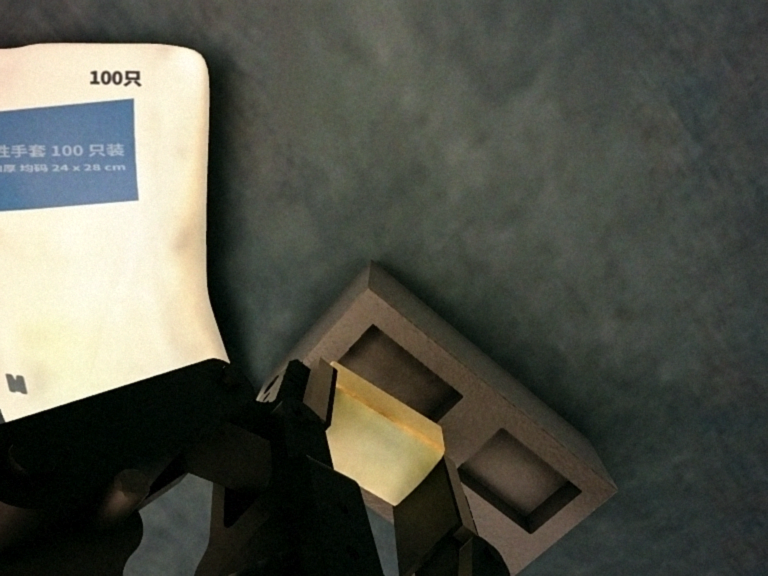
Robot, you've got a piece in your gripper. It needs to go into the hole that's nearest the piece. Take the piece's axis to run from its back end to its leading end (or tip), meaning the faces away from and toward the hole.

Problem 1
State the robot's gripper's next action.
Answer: Turn the piece 7° clockwise, as seen from its back end. Shift the piece 9 mm to the right. Then slide it straight in.
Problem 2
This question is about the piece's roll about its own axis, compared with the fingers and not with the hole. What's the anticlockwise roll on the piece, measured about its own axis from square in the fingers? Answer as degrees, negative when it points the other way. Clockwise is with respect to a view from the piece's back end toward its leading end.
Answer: +7
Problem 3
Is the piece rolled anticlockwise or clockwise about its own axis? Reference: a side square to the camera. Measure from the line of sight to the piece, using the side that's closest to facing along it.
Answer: Clockwise
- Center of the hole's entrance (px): [393, 387]
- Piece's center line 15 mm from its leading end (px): [364, 447]
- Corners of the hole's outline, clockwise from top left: [372, 323], [464, 396], [413, 445], [322, 377]
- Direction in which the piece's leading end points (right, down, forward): [0.02, -0.30, 0.95]
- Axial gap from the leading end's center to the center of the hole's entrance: 22 mm
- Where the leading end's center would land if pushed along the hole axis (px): [369, 385]
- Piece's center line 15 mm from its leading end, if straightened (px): [364, 447]
